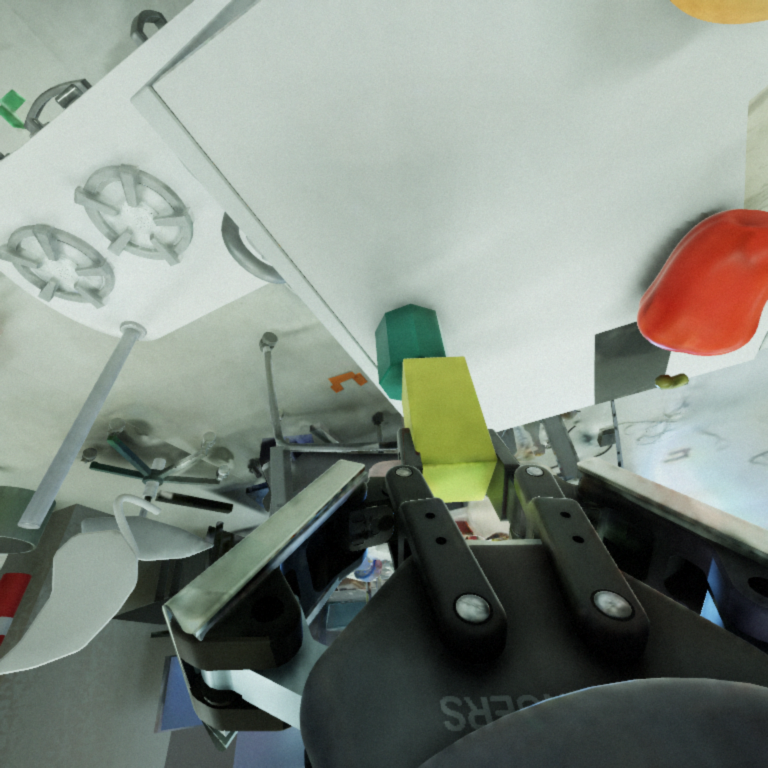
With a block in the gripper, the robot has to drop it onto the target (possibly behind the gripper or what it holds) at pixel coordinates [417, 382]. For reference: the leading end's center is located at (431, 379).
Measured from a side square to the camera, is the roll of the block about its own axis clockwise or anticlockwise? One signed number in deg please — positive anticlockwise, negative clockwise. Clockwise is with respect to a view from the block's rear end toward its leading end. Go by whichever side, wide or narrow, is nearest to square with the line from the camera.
-13
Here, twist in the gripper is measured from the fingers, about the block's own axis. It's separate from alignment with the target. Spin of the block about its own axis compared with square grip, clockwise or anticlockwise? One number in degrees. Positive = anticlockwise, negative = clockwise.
+1
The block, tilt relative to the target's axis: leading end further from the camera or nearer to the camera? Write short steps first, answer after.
Leading end at (431, 379)
50 mm back along its center line: (449, 463)
If it were straight, that would be at (448, 471)
The difference has a component of 7.0 px nearer to the camera
At about 1.01 px/mm, that's 7.0 / 1.01 = 6.9 mm
Its rear end leans asin(6.9 / 50) = 8° that way, so its leading end points further from the camera
Answer: further
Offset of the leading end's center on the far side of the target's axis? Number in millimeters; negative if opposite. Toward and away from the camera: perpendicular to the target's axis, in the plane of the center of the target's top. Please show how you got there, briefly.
Leading end at (431, 379), target at (417, 382)
Gap along the axis ≈ 4.1 mm
Pushed straight on, it lands at (430, 372)
Its miss has a component of 6.9 px nearer to the camera
Scale that way ≈ 1.18 px/mm
Offset = 6.9 / 1.18 = 5.8 mm
Answer: -5.8
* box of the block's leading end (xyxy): [401, 355, 464, 400]
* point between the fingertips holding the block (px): (443, 449)
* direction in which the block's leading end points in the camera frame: [-0.05, -0.70, 0.71]
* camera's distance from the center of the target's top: 20.0 cm
